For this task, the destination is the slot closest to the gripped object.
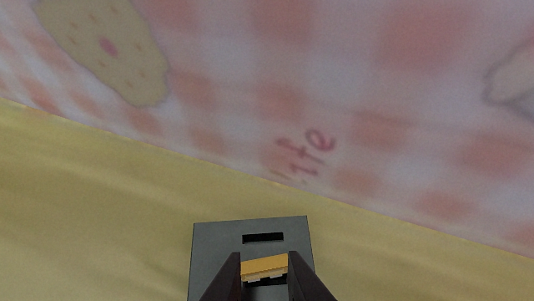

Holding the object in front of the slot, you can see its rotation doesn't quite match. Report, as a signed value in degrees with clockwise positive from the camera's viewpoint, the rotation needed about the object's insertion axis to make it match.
+7 degrees
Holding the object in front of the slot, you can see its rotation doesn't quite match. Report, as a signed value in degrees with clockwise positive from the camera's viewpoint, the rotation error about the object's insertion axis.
-7 degrees
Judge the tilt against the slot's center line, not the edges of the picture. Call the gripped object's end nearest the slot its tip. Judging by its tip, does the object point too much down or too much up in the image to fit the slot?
down
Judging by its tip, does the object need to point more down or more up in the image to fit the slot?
up
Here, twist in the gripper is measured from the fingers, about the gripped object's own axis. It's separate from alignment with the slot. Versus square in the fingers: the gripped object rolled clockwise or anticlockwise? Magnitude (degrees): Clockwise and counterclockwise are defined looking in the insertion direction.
Anticlockwise, 9°
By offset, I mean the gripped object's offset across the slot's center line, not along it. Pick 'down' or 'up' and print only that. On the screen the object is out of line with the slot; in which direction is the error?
down
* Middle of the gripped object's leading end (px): (265, 278)
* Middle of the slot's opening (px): (265, 280)
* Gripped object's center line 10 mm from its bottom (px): (264, 270)
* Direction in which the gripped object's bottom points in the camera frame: [0.03, 0.63, 0.78]
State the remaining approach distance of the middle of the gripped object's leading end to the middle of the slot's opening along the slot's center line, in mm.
Can't tell exactly when looking along the axis: about 4 to 18 mm. A look from the side would settle it.
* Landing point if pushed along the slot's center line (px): (265, 282)
